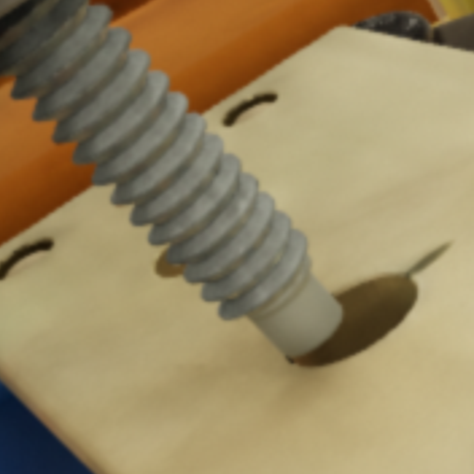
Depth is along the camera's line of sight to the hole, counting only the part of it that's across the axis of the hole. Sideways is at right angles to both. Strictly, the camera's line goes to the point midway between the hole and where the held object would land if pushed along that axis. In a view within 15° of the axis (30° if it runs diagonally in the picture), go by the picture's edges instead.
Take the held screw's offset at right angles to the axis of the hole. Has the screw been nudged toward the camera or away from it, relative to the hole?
Toward it
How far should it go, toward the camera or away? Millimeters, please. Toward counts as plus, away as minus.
-3 mm
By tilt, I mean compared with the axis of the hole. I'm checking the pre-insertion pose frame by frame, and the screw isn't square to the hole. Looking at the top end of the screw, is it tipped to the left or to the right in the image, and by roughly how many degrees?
To the left, about 7°
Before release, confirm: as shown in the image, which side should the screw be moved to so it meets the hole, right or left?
Right
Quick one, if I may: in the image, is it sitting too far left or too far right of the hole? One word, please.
left
